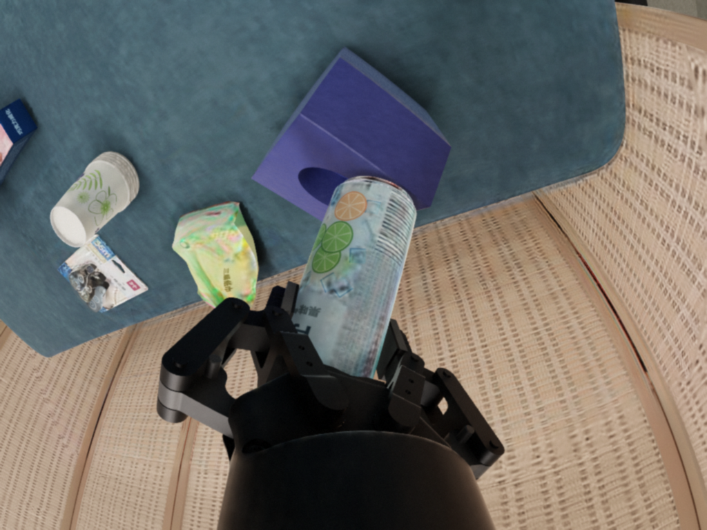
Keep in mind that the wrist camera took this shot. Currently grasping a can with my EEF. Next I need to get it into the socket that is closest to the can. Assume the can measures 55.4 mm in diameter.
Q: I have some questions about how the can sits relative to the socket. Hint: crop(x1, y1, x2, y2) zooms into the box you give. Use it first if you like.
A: crop(280, 130, 550, 400)
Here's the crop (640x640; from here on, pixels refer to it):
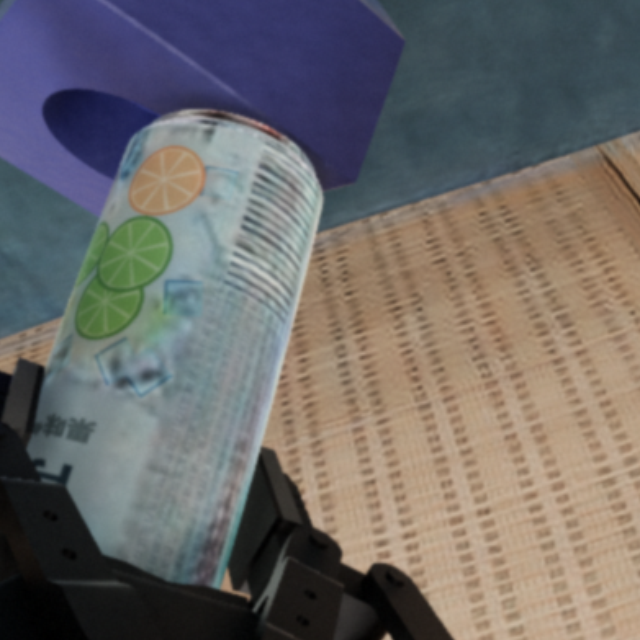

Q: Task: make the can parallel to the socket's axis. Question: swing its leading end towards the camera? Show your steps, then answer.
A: Leading end at (228, 163)
50 mm back along its center line: (177, 327)
If it were straight, that would be at (156, 324)
The difference has a component of 4.8 px towards the camera
At about 1.01 px/mm, that's 4.8 / 1.01 = 4.8 mm
Its rear end leans asin(4.8 / 50) = 6° that way, so its leading end points away from the camera
So: Yes

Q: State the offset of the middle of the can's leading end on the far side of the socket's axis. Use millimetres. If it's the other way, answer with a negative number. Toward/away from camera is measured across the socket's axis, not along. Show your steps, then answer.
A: Leading end at (228, 163), socket at (127, 147)
Gap along the axis ≈ 3.8 mm
Pushed straight in, it lands at (233, 152)
Its miss has a component of 40.5 px towards the camera
Scale that way ≈ 1.48 px/mm
Offset = 40.5 / 1.48 = 27.4 mm
So: -27.4

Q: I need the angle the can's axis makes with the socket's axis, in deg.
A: 8
